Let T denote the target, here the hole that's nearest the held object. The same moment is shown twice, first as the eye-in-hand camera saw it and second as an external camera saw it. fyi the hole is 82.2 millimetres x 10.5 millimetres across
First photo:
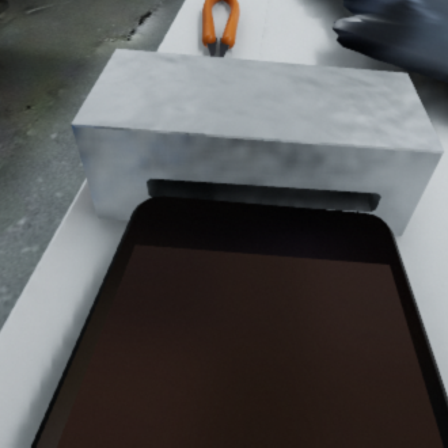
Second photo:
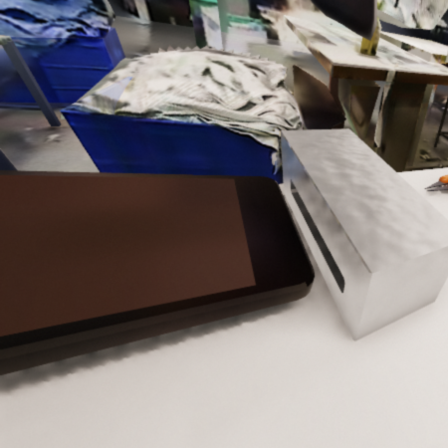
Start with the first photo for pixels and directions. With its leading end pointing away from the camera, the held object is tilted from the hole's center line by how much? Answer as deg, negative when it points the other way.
8.9
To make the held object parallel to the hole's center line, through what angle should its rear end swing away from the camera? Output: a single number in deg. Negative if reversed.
8.9
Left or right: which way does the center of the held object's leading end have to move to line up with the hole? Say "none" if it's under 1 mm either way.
none
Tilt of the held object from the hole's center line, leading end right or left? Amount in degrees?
right, 0.7 deg
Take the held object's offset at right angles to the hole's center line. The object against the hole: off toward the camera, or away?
toward the camera
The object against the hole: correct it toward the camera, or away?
away
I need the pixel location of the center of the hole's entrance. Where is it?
(265, 195)
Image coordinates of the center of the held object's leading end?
(264, 211)
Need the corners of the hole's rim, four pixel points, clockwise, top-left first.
(145, 178), (382, 193), (374, 212), (148, 198)
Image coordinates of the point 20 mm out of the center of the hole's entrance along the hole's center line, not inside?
(264, 245)
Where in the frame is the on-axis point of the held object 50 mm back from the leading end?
(259, 367)
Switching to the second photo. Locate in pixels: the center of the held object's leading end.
(292, 224)
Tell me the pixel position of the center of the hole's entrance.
(312, 226)
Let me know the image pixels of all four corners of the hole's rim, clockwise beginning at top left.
(290, 177), (345, 280), (343, 295), (290, 191)
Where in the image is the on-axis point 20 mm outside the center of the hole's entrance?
(271, 235)
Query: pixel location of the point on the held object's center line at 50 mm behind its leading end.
(159, 235)
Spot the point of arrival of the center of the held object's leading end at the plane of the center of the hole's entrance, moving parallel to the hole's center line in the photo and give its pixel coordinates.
(312, 220)
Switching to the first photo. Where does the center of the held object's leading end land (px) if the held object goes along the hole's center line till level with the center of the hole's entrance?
(265, 189)
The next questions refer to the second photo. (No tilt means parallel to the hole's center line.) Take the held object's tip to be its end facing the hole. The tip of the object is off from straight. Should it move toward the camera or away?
toward
